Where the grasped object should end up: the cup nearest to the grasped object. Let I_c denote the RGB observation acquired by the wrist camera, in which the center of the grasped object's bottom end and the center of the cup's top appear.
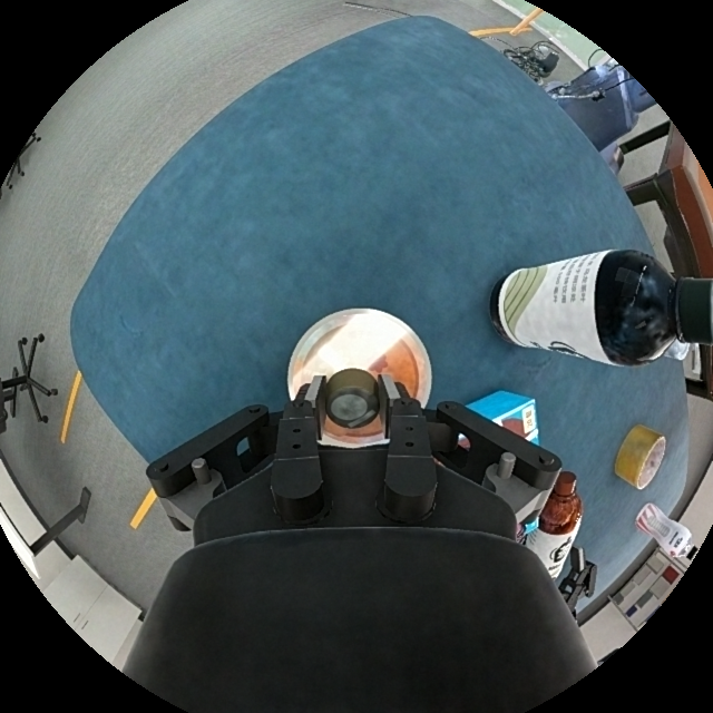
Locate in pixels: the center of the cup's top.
(359, 385)
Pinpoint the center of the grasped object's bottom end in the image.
(352, 390)
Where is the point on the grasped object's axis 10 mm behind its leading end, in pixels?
(352, 400)
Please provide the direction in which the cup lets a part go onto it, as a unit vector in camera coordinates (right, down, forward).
[-0.03, -0.14, 0.99]
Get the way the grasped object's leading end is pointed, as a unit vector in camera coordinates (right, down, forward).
[-0.03, -0.48, 0.88]
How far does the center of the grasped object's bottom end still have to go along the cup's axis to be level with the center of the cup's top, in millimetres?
Can't tell exactly when looking along the axis: about 5 to 22 mm. A side view would settle it.
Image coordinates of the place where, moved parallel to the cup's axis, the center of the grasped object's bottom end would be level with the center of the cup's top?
(351, 385)
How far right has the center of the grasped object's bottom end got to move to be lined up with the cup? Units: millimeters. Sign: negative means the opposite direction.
+4.6
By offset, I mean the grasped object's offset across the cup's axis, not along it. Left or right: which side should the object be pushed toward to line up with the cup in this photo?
right
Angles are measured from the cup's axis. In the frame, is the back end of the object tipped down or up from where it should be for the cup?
down
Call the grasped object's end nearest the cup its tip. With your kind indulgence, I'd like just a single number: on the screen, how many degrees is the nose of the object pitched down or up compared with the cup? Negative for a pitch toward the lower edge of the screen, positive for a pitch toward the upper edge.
+20°
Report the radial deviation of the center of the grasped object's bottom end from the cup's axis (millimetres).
4.6
